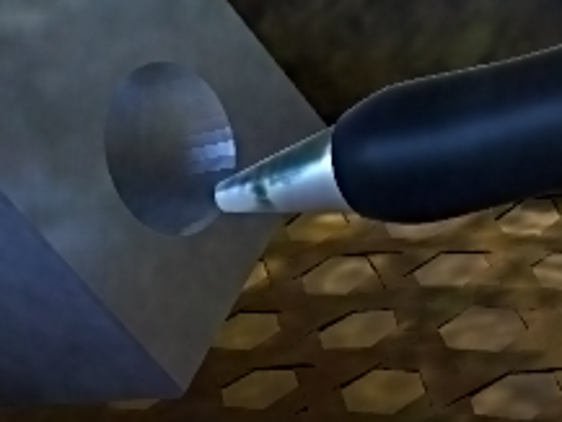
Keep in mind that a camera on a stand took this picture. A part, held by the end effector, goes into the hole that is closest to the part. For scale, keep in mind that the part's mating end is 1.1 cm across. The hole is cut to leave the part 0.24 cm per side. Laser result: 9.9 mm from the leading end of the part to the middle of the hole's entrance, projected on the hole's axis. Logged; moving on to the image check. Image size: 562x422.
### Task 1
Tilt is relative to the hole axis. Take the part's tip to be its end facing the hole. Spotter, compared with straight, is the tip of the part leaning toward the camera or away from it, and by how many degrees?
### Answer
Toward the camera, 6°
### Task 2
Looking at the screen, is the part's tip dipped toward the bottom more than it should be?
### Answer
Yes
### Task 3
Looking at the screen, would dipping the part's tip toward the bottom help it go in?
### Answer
No
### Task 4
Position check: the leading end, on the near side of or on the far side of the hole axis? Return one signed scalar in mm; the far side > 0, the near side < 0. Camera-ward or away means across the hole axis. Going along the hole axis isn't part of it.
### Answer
-4.2
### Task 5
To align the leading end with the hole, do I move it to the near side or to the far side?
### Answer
far side
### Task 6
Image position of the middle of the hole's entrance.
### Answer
[171, 147]
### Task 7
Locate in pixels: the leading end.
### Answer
[225, 196]
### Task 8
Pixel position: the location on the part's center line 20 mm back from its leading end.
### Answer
[418, 152]
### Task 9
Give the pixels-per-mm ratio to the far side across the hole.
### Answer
8.1
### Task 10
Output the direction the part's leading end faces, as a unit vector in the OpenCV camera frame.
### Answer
[-0.75, 0.26, 0.61]
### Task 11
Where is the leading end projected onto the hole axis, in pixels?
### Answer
[248, 132]
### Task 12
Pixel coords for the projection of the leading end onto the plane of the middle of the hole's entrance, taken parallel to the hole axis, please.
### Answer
[147, 209]
